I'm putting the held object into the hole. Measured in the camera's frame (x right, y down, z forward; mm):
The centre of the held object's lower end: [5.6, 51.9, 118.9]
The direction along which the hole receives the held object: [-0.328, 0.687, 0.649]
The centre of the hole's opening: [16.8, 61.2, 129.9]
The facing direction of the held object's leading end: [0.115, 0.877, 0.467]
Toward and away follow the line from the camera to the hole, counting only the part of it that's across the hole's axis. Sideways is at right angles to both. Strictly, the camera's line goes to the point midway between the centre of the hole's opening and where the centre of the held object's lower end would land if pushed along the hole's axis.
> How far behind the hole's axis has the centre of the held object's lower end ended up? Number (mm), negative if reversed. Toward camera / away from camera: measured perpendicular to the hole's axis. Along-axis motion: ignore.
-11.9

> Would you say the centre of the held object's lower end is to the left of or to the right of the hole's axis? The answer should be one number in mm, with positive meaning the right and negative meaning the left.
-9.5

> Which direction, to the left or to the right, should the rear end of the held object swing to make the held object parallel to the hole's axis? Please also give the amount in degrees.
Right, 29°
